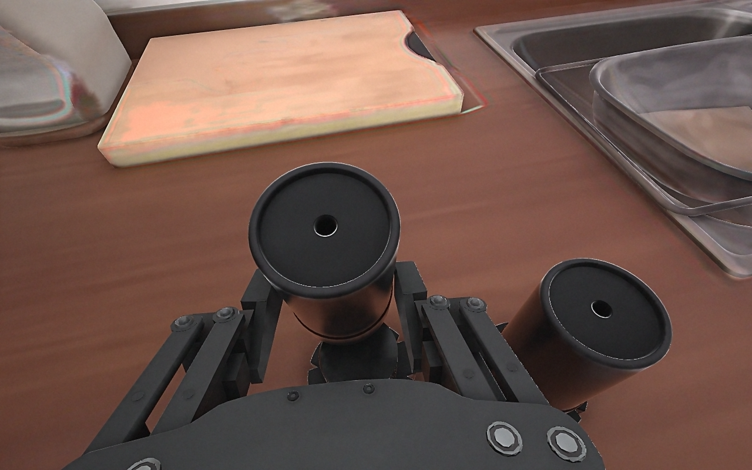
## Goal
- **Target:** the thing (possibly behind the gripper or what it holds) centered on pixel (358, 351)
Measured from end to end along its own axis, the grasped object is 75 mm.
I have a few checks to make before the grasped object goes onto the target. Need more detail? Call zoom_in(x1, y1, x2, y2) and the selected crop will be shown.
zoom_in(120, 80, 510, 470)
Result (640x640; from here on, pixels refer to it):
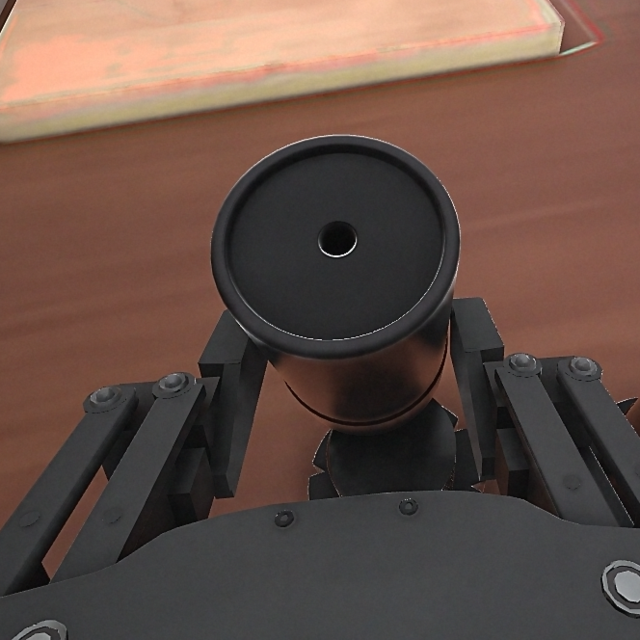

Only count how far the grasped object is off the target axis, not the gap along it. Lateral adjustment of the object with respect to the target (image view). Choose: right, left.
Right

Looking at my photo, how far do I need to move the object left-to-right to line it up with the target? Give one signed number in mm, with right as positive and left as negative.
+1.8 mm

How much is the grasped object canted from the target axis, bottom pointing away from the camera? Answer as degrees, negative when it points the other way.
13

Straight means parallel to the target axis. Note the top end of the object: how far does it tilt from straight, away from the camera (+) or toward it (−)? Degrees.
-13°

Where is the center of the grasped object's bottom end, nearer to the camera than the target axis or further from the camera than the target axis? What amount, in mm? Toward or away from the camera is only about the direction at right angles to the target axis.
Further, 22.8 mm

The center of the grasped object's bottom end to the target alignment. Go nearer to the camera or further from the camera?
Nearer
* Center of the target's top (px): (391, 445)
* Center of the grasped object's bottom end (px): (367, 356)
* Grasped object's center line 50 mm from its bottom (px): (350, 291)
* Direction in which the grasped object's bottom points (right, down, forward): [-0.02, 0.43, 0.90]
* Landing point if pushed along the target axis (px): (370, 371)
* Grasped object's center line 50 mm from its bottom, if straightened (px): (343, 243)
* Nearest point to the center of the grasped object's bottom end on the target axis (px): (389, 432)
